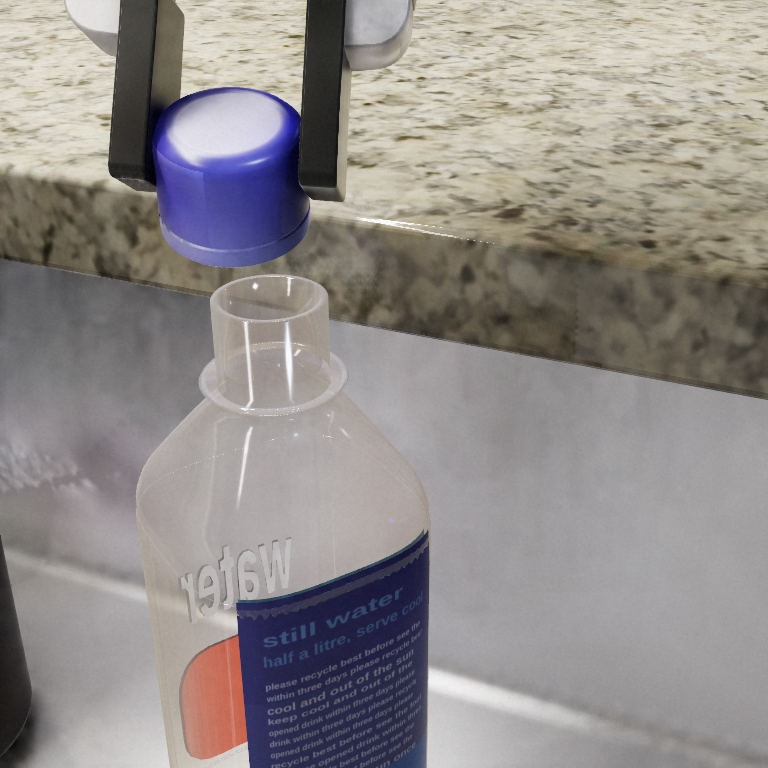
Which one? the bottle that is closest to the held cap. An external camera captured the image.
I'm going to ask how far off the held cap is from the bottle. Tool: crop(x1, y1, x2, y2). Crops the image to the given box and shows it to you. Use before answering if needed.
crop(50, 20, 410, 380)
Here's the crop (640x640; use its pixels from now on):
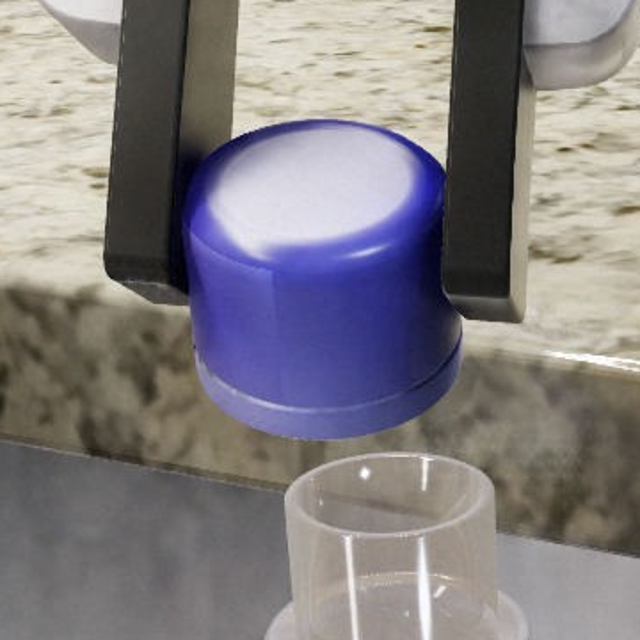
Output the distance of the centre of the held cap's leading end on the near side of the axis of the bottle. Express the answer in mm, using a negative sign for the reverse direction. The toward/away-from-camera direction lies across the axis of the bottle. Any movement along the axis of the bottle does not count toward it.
+0.7
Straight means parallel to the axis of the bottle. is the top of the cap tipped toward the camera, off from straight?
yes
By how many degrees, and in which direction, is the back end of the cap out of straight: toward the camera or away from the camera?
17°, toward the camera
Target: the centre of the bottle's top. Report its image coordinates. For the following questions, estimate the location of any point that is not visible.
(390, 494)
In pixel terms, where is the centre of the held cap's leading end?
(330, 356)
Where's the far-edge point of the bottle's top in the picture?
(386, 452)
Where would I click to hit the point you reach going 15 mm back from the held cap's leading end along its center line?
(321, 247)
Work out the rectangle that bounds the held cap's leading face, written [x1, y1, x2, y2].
[197, 278, 463, 442]
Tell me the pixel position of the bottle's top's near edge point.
(394, 539)
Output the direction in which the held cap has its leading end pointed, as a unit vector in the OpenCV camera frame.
[-0.02, 0.70, 0.71]
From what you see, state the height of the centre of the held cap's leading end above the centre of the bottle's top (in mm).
18.1
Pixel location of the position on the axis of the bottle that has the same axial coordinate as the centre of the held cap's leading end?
(381, 351)
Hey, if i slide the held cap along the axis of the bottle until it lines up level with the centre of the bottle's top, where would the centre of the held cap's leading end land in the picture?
(341, 499)
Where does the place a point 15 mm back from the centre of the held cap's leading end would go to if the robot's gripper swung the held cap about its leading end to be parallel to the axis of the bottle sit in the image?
(321, 230)
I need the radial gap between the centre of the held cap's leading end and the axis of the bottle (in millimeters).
5.9
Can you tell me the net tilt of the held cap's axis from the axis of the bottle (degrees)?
17
